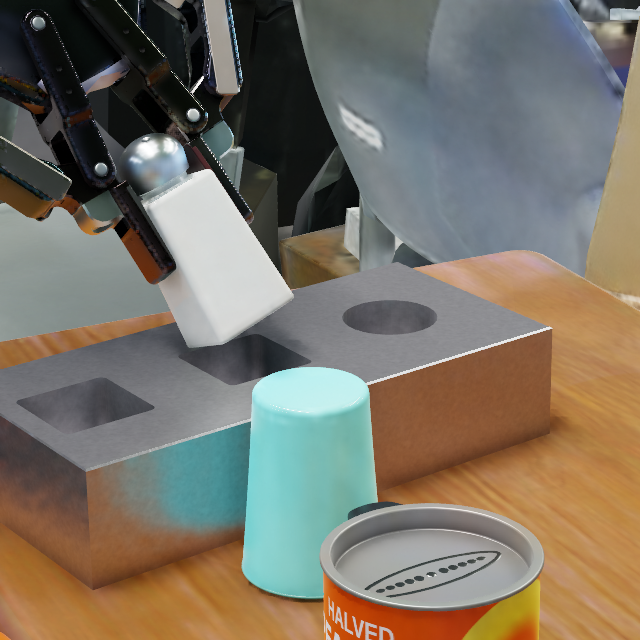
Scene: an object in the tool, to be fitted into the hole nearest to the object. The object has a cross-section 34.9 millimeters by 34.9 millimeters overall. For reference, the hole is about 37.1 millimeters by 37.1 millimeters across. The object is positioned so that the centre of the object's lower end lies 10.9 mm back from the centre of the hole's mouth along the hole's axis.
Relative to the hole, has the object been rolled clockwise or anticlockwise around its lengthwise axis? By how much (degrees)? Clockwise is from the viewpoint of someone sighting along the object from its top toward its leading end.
clockwise, 4°

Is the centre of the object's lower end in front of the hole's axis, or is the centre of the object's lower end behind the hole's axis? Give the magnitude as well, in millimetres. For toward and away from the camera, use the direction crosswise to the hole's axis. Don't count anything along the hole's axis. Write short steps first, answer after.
Leading end at [241, 323], hole at [244, 358]
Gap along the axis ≈ 10.9 mm
Pushed straight in, it lands at [242, 350]
Its miss has a component of 8.3 px away from the viewer
Scale that way ≈ 1.01 px/mm
Offset = 8.3 / 1.01 = 8.2 mm
Answer: behind, 8.2 mm

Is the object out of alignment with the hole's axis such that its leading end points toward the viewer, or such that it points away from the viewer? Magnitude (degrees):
toward, 11°

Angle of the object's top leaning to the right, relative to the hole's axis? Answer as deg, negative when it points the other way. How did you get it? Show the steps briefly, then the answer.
Leading end at [241, 323]
50 mm back along its center line: [176, 207]
If it were straight, that would be at [238, 196]
The difference has a component of 62.1 px to the left
At about 2.72 px/mm, that's 62.1 / 2.72 = 22.8 mm
Its top leans asin(22.8 / 50) = 27° that way, so its leading end points to the right
Answer: -27

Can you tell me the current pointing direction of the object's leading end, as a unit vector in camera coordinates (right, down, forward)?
[0.48, 0.86, 0.18]

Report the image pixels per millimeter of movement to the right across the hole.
2.7
